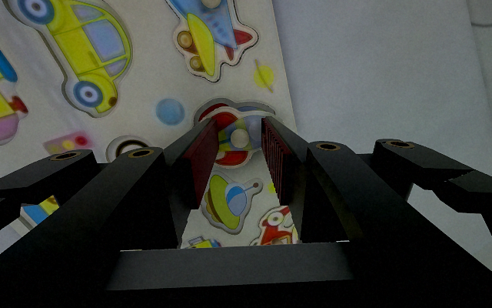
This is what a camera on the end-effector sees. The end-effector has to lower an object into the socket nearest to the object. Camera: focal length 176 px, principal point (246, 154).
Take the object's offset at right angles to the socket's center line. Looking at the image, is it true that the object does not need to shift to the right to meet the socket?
Yes
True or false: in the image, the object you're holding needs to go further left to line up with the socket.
True
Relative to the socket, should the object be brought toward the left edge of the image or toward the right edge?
It should be brought toward the left edge.
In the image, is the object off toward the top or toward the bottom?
Bottom
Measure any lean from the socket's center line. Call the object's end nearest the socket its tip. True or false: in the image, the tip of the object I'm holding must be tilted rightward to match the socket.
False
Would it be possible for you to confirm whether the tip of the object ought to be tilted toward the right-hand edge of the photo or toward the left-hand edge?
It ought to be tilted toward the left-hand edge.
